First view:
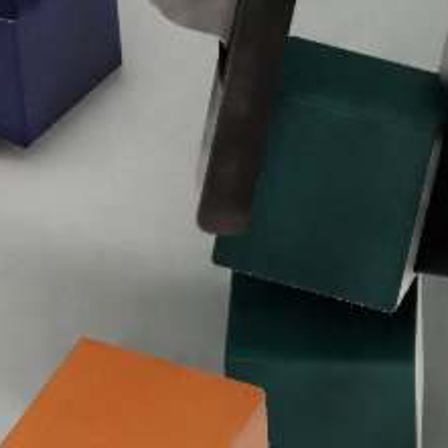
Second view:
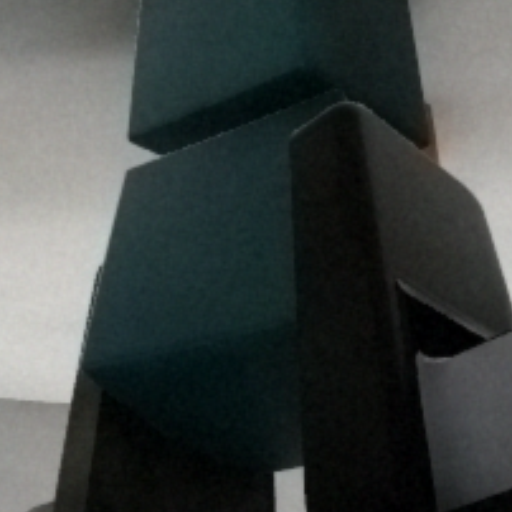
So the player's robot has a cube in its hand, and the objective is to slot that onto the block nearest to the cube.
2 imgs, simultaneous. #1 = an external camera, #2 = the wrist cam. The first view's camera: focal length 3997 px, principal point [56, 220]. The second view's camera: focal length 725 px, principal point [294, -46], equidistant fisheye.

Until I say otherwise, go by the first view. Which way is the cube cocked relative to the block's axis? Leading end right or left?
Left
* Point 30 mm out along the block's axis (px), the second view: [293, 413]
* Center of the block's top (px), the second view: [282, 148]
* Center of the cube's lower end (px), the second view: [284, 206]
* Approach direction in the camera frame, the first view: [0.07, 0.77, 0.64]
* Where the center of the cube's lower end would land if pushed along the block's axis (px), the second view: [281, 148]
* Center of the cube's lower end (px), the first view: [321, 259]
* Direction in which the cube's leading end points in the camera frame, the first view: [-0.18, 0.91, 0.36]
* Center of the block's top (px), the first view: [323, 299]
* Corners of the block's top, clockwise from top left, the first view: [233, 237], [421, 238], [416, 364], [221, 362]
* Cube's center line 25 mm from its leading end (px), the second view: [283, 408]
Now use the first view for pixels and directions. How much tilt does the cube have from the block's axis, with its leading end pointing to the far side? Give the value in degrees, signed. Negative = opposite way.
-19
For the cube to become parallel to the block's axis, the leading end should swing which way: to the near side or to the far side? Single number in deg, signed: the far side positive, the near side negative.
19
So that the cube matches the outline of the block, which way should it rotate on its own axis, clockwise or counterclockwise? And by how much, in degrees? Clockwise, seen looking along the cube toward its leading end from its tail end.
Counterclockwise, 11°
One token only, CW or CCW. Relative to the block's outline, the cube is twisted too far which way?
CW
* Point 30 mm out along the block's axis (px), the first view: [315, 126]
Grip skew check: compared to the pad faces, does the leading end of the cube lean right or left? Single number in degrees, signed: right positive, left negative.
0
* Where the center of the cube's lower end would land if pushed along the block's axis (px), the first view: [322, 299]
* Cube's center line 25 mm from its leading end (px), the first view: [359, 86]
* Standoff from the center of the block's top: 7.1 mm
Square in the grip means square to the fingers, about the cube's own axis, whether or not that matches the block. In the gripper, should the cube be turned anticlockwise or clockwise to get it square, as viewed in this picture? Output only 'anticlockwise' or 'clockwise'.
anticlockwise
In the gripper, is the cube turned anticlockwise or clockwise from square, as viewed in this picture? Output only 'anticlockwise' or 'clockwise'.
clockwise
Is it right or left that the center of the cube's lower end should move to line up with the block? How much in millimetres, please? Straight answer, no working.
0.0 mm
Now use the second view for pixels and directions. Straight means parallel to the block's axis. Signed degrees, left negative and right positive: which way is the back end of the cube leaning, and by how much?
-2°
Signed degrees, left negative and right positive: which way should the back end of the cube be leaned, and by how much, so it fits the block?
+2°
